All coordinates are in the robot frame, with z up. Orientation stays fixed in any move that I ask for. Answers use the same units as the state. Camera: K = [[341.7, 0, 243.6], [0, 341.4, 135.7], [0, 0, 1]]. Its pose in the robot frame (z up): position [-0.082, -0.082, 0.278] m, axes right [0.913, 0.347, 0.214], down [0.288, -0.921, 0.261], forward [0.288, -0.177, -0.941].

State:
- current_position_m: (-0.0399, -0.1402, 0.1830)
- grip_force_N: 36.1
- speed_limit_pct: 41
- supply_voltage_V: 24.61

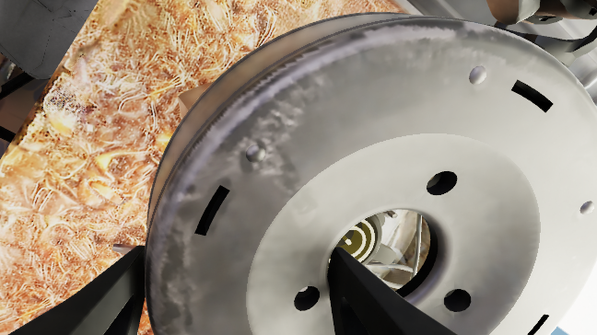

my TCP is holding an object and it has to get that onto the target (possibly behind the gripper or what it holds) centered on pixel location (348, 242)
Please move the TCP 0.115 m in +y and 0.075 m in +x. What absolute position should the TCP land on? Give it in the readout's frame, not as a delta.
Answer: (0.0351, -0.0252, 0.1830)
